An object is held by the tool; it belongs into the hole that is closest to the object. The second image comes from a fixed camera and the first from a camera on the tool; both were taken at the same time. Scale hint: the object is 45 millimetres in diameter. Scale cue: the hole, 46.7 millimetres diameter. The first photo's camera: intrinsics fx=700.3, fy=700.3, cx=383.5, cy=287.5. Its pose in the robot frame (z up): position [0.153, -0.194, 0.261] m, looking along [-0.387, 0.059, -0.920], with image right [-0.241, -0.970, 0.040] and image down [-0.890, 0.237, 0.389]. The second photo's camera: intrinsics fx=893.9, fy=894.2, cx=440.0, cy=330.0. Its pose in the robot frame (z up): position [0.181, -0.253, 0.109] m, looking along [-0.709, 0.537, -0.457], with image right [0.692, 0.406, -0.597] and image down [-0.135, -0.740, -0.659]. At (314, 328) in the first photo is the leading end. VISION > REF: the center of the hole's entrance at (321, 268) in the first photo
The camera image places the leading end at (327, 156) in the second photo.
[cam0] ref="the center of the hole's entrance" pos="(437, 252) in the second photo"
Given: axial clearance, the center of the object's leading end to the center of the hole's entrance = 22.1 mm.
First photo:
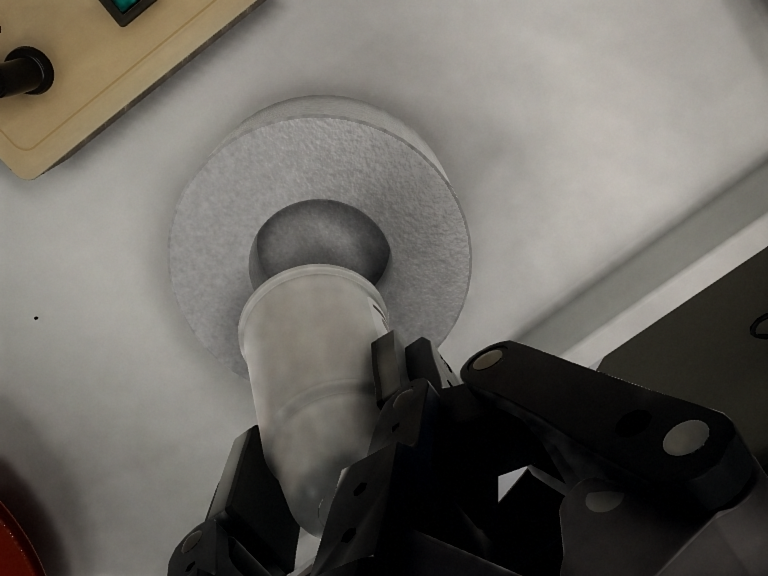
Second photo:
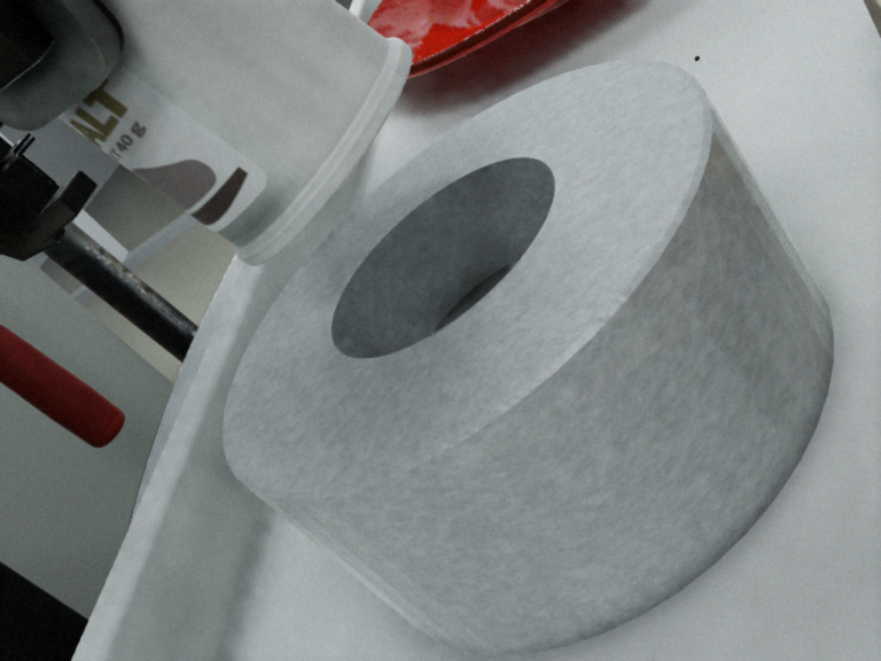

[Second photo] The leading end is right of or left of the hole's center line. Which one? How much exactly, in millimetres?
3.4 mm left
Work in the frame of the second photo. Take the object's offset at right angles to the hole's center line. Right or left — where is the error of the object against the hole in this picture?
Left
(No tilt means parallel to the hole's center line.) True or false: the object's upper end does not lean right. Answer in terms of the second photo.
true
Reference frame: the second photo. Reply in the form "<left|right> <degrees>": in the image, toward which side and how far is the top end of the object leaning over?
left 12
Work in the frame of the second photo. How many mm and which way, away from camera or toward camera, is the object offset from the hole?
10.3 mm away from the camera.
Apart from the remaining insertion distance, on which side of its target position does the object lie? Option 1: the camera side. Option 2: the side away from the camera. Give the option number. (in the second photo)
2
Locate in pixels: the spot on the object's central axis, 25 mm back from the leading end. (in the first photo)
(325, 379)
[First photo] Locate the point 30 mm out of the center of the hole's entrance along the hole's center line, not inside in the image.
(316, 307)
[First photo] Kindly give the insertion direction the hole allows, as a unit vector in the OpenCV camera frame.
[-0.04, -0.39, 0.92]
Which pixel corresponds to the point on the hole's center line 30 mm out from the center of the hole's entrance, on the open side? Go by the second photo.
(320, 116)
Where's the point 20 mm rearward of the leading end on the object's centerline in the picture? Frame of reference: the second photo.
(226, 80)
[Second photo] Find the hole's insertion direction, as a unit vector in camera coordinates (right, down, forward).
[0.60, 0.66, 0.46]
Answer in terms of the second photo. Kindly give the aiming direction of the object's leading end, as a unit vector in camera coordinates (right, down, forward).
[0.75, 0.53, 0.40]
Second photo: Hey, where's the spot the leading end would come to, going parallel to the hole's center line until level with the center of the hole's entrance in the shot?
(407, 248)
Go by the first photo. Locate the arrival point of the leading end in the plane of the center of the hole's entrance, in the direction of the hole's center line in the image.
(317, 299)
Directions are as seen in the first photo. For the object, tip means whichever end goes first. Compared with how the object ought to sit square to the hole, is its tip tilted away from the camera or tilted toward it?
Toward it
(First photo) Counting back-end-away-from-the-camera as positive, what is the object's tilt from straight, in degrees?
6 degrees
